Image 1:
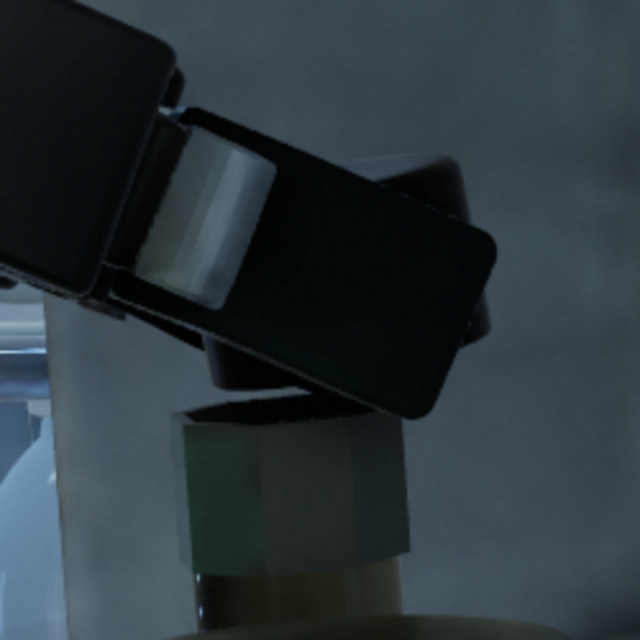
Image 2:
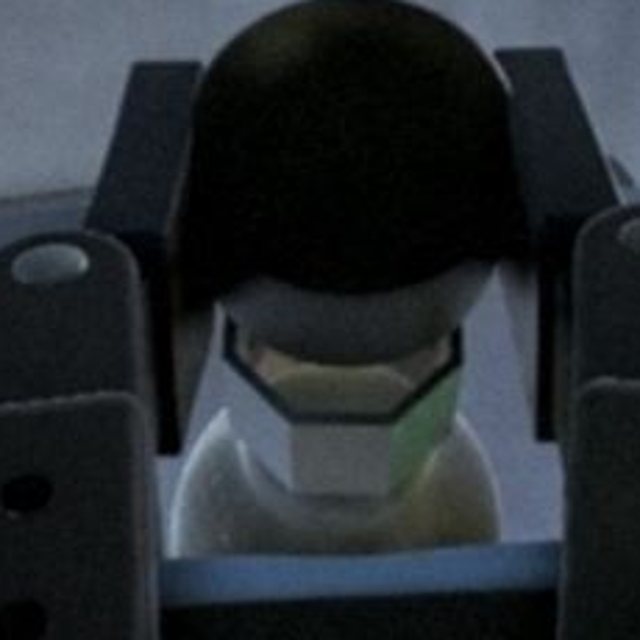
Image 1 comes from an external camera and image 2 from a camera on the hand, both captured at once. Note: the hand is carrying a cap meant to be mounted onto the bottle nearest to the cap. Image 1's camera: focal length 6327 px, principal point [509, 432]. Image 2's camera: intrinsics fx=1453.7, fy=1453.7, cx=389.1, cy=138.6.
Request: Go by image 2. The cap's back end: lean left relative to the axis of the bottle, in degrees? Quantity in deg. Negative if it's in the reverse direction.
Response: -0.1
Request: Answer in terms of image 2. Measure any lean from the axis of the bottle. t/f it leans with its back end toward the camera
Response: true
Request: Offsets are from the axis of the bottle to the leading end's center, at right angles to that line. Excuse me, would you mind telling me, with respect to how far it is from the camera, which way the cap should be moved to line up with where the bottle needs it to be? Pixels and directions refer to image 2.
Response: Nearer the camera
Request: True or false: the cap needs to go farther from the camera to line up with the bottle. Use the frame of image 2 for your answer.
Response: False
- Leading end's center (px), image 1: [353, 360]
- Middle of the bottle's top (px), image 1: [283, 408]
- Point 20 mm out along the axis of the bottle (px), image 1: [272, 224]
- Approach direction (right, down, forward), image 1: [0.06, 0.99, 0.12]
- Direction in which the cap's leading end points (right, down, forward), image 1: [0.18, 0.97, 0.14]
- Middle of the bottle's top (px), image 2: [344, 315]
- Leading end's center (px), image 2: [349, 224]
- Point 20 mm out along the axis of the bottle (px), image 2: [345, 203]
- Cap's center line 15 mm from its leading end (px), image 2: [350, 153]
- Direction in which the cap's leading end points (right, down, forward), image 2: [-0.03, 0.49, 0.87]
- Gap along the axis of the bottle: 4.7 mm
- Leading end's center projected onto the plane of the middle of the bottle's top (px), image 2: [349, 249]
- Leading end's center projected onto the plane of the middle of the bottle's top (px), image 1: [355, 402]
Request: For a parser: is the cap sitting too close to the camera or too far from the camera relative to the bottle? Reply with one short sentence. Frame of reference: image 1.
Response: It is too far from the camera.
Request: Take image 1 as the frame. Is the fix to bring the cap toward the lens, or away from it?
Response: Toward the lens, 0.9 mm.
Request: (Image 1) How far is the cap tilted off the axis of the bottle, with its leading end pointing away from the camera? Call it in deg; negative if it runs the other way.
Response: 1.4
